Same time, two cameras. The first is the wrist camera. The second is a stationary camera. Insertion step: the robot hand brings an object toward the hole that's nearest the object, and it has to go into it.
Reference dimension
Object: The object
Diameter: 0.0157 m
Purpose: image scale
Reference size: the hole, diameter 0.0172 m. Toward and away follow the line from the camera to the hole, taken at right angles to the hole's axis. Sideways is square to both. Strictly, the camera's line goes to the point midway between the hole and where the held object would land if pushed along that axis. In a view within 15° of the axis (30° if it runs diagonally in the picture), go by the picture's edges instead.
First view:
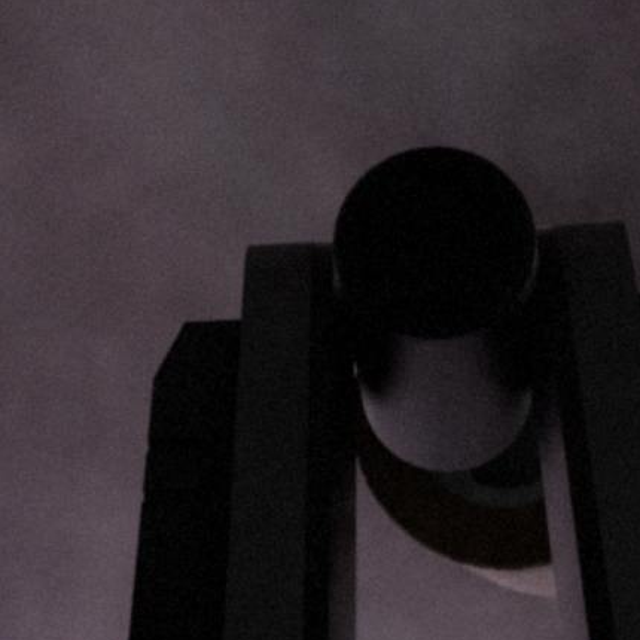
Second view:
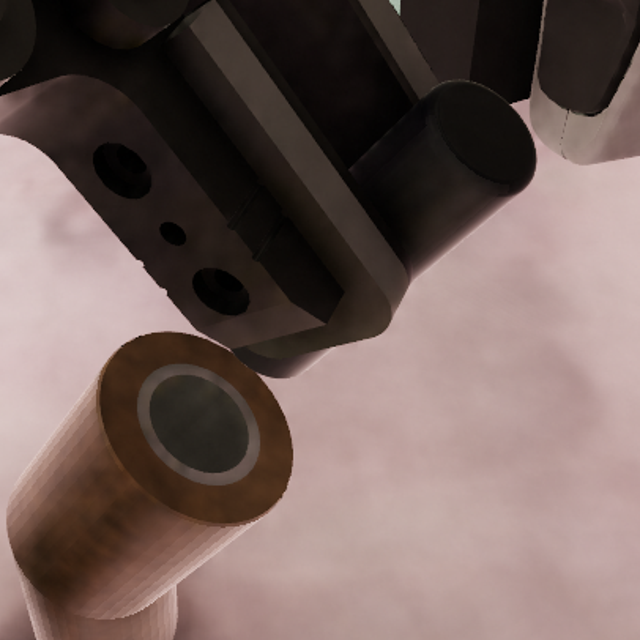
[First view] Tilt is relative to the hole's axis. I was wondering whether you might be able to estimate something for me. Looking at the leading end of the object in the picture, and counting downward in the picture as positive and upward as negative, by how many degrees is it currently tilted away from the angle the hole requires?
+2°
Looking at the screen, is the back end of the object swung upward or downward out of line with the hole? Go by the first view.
upward
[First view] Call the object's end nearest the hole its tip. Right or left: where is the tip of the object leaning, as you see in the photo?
left
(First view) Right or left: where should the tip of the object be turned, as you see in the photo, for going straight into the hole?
right
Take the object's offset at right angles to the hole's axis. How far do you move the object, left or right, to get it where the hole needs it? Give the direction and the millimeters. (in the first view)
2.4 mm right
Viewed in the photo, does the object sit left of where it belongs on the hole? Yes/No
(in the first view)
Yes
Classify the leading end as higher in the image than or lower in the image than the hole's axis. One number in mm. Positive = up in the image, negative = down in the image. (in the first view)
-2.1
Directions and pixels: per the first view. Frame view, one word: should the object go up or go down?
up
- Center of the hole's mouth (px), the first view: (505, 406)
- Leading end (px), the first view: (446, 388)
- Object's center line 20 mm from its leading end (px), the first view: (441, 330)
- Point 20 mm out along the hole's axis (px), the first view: (473, 367)
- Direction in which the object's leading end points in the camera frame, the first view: [0.08, 0.28, 0.96]
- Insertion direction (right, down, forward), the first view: [0.24, 0.24, 0.94]
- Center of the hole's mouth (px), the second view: (200, 422)
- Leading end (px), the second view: (269, 326)
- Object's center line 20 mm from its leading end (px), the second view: (351, 253)
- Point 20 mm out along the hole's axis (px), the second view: (269, 352)
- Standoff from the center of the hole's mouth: 21.4 mm
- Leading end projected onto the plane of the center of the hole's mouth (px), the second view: (195, 404)
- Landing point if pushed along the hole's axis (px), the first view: (483, 427)
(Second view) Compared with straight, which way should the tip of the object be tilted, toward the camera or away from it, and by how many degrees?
Toward the camera, 9°
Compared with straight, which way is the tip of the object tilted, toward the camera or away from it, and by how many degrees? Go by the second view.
Away from the camera, 9°
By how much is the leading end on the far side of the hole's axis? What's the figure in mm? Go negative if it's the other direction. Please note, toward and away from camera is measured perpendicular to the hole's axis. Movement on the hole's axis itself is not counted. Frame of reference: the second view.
2.1
